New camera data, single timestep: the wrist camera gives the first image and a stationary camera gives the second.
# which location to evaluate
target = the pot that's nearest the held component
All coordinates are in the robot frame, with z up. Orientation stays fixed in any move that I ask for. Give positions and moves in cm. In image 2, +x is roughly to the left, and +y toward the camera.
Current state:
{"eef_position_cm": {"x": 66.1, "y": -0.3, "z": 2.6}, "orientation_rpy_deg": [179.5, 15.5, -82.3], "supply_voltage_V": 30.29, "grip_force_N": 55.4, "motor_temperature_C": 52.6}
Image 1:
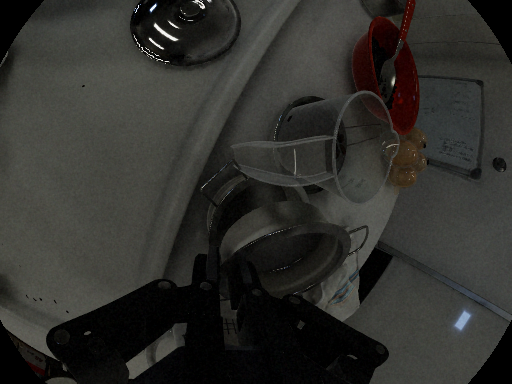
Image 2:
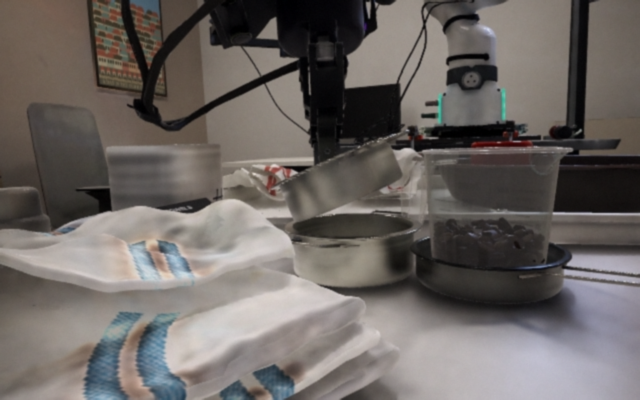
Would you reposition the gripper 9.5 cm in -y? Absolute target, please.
{"x": 66.1, "y": -9.8, "z": 2.6}
